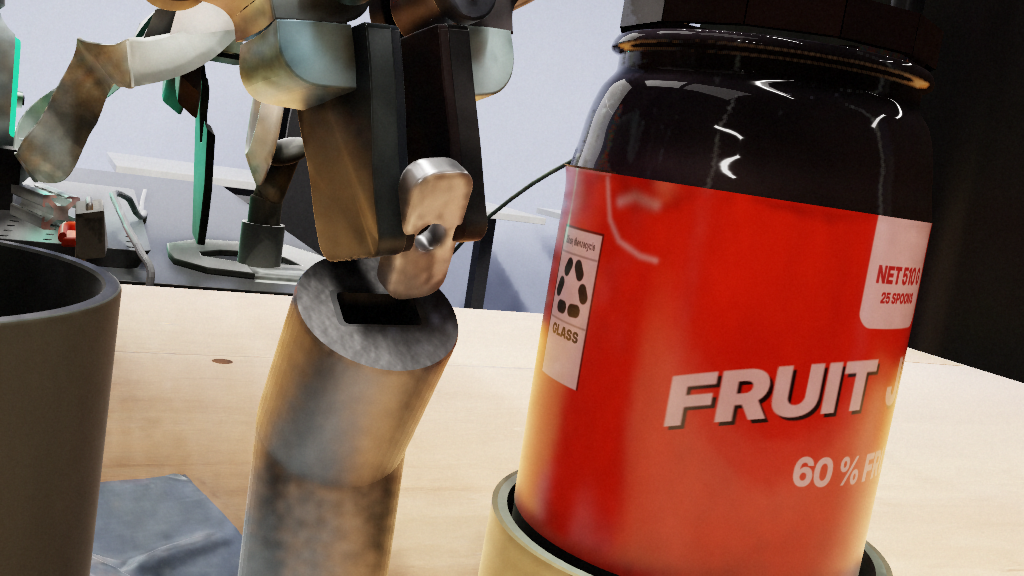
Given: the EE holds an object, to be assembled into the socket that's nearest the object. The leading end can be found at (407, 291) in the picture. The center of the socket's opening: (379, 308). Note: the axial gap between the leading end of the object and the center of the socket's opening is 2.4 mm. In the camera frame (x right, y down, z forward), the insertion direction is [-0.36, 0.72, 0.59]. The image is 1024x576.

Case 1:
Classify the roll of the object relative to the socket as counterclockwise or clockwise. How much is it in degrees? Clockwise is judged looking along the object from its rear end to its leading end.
Counterclockwise, 12°

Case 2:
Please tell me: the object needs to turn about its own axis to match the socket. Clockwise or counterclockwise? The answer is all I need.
Clockwise

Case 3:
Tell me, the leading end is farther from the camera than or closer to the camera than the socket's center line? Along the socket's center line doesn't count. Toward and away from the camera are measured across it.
Farther

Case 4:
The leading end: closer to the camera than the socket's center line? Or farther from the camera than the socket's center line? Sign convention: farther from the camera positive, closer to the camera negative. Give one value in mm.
+4.4

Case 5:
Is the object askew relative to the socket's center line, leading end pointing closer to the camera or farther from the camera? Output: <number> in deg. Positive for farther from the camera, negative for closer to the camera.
-5

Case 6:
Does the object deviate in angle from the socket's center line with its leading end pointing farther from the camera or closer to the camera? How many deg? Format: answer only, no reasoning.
Closer, 5°

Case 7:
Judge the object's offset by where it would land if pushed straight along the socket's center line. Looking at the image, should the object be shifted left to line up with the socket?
Yes

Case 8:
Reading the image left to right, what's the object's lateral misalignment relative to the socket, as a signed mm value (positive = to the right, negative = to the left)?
+3.3 mm

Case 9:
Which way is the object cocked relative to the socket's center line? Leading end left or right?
Right

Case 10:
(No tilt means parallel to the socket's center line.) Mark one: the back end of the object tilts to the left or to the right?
left

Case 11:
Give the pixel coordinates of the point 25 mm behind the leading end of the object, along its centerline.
(441, 166)

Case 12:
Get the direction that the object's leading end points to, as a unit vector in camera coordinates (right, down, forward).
[-0.28, 0.80, 0.53]

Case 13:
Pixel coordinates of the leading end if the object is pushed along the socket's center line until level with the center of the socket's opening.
(403, 300)
